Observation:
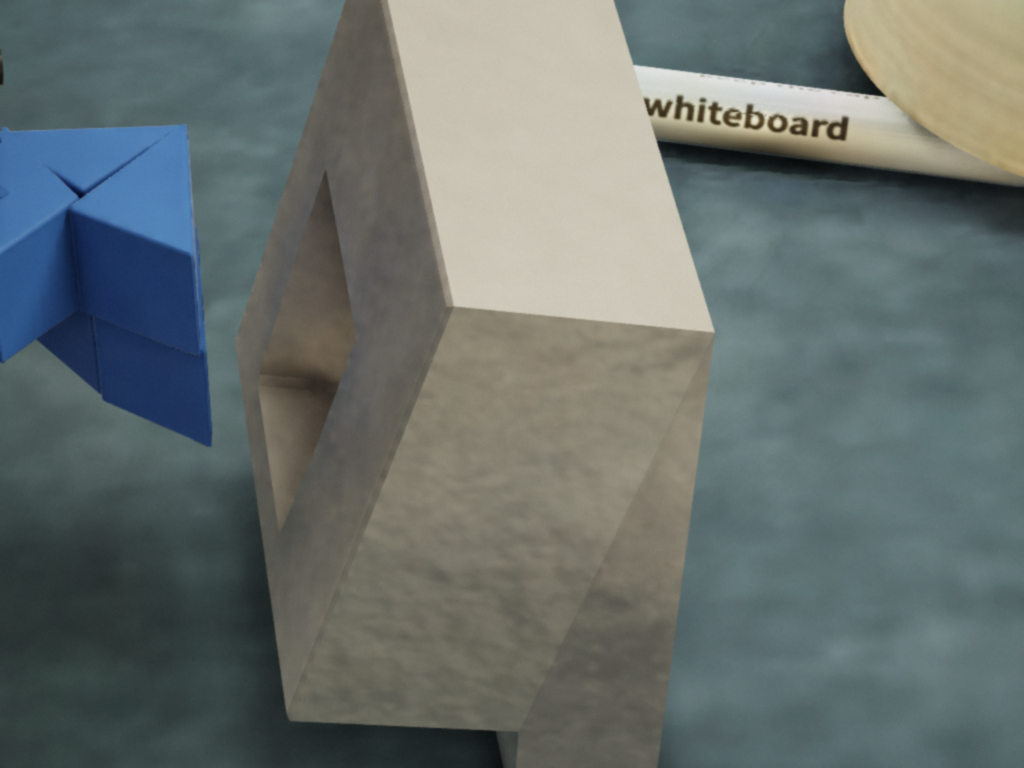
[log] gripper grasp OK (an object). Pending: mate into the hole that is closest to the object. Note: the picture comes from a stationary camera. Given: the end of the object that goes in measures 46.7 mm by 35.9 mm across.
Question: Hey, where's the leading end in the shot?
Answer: [203, 286]
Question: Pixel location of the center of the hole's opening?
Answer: [303, 357]
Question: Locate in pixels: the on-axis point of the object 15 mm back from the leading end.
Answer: [114, 293]
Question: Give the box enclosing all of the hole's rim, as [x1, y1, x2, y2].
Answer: [256, 167, 356, 543]
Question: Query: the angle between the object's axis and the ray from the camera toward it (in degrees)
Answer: 89
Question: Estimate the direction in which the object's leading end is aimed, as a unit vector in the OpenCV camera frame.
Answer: [0.99, -0.08, 0.12]
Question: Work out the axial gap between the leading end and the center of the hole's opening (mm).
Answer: 17
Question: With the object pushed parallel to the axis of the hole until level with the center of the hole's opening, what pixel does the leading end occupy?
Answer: [302, 296]
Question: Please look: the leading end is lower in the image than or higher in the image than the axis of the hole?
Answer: higher
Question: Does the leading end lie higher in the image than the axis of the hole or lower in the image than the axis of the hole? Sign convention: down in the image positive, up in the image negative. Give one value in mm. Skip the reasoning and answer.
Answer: -10
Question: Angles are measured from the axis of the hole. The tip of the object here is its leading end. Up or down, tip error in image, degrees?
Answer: Up 10°
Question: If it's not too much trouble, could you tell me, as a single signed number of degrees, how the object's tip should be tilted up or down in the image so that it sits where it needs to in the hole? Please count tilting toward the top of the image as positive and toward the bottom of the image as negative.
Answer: -10°
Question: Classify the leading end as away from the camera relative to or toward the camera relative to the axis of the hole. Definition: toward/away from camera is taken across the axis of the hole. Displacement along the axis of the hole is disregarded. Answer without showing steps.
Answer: away
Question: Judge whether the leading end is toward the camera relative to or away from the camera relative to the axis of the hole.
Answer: away
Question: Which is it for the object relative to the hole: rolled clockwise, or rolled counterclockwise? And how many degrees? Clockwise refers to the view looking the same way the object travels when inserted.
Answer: 2° counterclockwise
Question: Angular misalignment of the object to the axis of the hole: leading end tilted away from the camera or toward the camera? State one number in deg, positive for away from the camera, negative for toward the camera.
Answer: -12
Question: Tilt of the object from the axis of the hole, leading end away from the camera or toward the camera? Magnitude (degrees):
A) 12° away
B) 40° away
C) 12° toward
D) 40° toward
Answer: C
